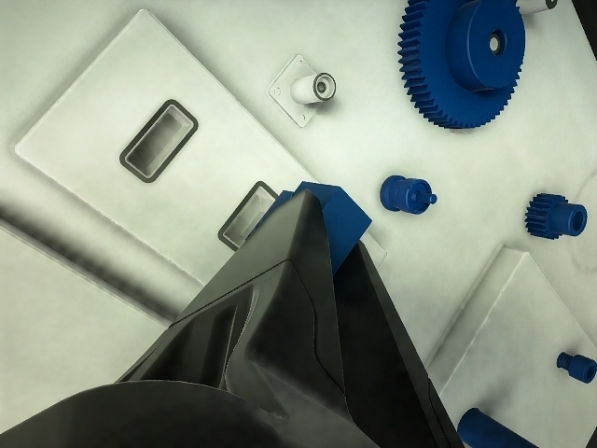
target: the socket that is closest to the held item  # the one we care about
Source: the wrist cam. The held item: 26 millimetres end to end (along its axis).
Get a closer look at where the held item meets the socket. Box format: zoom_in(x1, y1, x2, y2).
zoom_in(180, 110, 360, 290)
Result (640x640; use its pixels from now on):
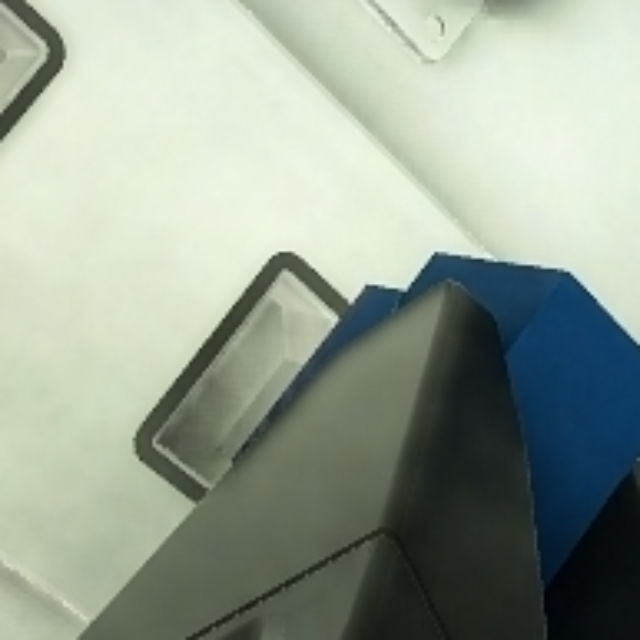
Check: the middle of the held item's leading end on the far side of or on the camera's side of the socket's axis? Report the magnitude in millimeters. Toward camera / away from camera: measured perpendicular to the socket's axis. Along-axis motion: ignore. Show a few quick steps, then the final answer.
Leading end at (336, 403), socket at (262, 391)
Gap along the axis ≈ 24.6 mm
Pushed straight in, it lands at (211, 358)
Its miss has a component of 59.2 px towards the camera
Scale that way ≈ 10.35 px/mm
Offset = 59.2 / 10.35 = 5.7 mm
Final answer: 5.7 mm to the camera's side
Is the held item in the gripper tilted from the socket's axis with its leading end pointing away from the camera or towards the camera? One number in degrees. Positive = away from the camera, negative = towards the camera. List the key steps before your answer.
If it were straight, the held item would be seen about 28° from end-on
It's seen about 28° from end-on
Its rear end leans 28 - 28 = 0°
Final answer: 0
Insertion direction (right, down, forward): [-0.49, -0.16, 0.86]
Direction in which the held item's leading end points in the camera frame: [-0.49, -0.15, 0.86]
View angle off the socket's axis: 25°
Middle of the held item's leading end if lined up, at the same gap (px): (393, 442)
